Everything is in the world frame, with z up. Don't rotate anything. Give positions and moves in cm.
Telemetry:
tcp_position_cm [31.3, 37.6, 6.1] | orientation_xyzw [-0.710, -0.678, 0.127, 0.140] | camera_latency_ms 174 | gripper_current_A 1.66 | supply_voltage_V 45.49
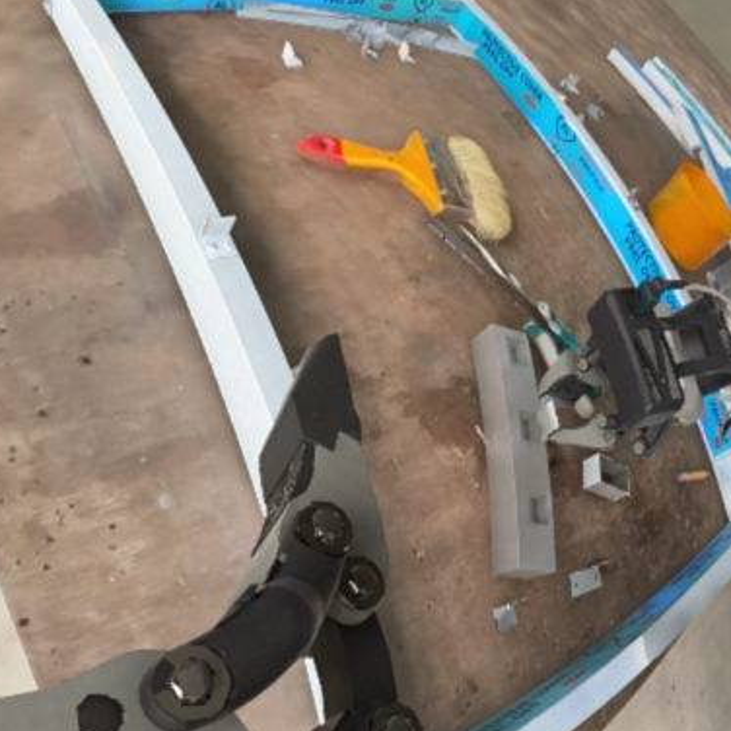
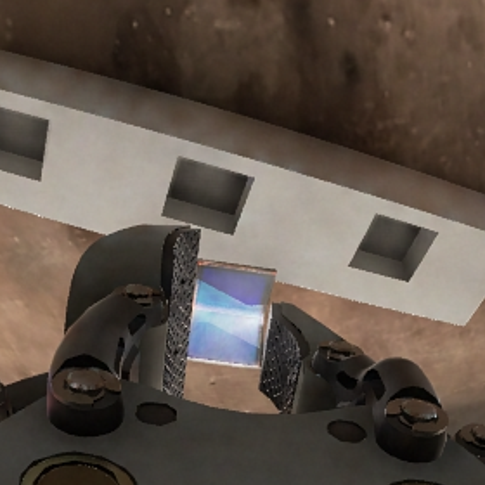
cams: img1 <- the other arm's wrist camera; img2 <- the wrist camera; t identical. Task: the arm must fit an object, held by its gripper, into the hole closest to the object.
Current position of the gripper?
[31.3, 37.6, 6.1]
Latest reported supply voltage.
45.49 V
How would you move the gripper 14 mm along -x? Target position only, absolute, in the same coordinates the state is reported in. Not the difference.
[29.9, 37.6, 6.1]
